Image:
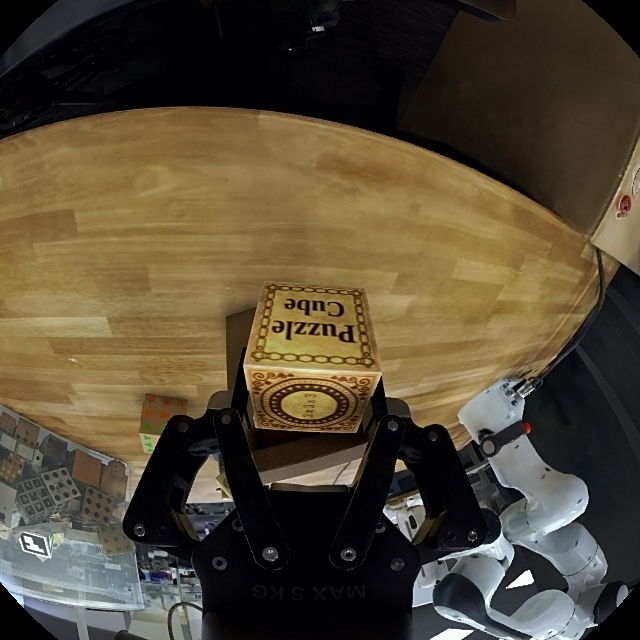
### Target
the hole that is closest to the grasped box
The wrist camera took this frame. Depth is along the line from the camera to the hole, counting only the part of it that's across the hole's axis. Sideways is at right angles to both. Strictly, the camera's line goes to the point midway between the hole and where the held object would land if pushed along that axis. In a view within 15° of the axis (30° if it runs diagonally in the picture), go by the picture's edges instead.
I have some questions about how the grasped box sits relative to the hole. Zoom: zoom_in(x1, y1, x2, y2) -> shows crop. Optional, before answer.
zoom_in(180, 240, 430, 490)
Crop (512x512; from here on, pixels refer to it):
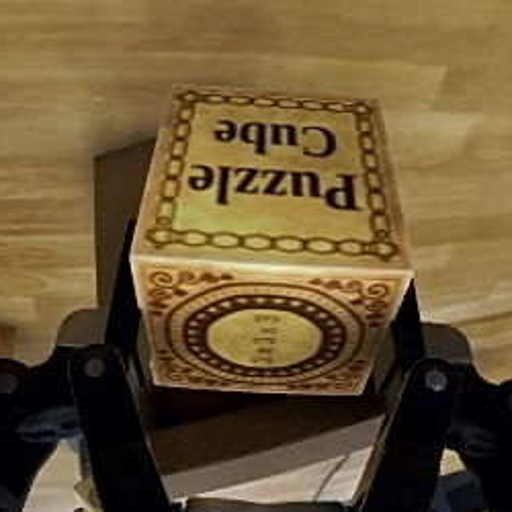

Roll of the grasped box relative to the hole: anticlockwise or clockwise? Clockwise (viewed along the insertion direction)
Clockwise

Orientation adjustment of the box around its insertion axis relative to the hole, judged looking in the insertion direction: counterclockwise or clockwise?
counterclockwise

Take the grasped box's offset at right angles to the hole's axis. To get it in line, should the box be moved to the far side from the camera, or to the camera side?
To the far side from the camera, 7.5 mm.

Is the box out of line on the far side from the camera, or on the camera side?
On the camera side, 7.5 mm.

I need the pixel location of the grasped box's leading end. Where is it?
[260, 304]

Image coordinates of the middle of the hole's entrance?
[217, 324]

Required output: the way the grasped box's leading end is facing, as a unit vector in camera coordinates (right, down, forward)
[-0.09, 0.74, 0.67]

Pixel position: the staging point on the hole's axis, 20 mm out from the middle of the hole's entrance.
[199, 292]

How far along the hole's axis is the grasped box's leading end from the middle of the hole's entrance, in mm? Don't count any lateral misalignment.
11.2 mm

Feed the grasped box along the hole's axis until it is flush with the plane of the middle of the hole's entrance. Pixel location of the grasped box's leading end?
[267, 321]

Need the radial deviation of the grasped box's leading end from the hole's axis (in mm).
16.9 mm
